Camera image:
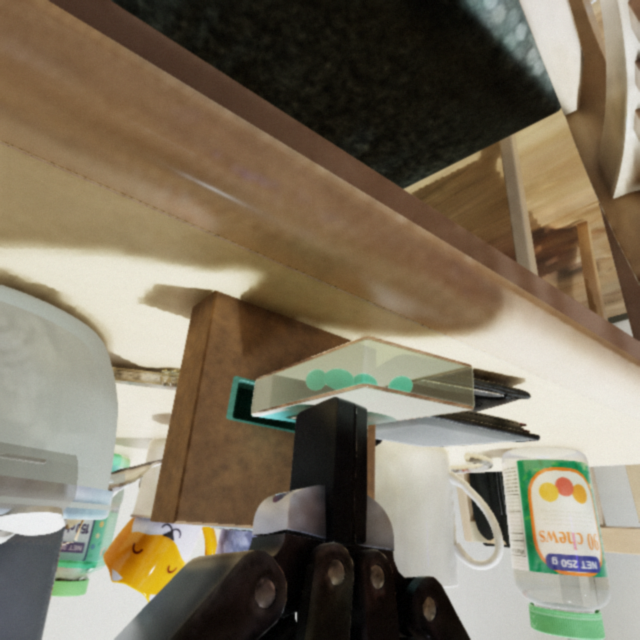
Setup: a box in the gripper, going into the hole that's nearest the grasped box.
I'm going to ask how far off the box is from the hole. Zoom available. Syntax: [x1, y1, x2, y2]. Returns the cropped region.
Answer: [140, 260, 500, 620]
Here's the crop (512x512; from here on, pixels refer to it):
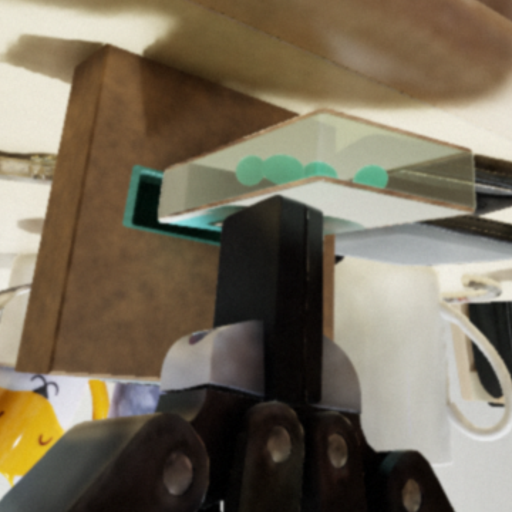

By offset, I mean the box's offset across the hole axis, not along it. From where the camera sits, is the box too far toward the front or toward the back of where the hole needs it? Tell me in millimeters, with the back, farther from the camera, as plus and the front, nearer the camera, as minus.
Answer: +4.6 mm

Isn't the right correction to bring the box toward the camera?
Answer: Yes

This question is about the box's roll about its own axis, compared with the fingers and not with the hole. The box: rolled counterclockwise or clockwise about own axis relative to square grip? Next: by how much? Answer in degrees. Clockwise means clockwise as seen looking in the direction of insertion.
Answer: 7.6 degrees counterclockwise

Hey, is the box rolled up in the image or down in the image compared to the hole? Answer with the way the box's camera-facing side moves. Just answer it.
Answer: down

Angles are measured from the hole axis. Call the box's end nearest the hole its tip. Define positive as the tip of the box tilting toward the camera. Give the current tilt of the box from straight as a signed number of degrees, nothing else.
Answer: -5.7

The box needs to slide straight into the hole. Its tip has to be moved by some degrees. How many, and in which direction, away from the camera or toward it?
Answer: 5.7 degrees, toward the camera.

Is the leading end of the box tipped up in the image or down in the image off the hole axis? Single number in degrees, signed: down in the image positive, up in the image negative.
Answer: -0.2
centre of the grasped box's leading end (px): (227, 206)
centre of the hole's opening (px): (203, 212)
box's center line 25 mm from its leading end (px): (277, 193)
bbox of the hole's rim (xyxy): [131, 168, 265, 251]
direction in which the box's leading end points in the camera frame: [-0.54, 0.28, 0.79]
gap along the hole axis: 5.4 mm
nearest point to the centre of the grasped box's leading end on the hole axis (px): (214, 209)
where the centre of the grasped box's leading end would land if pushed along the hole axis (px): (216, 208)
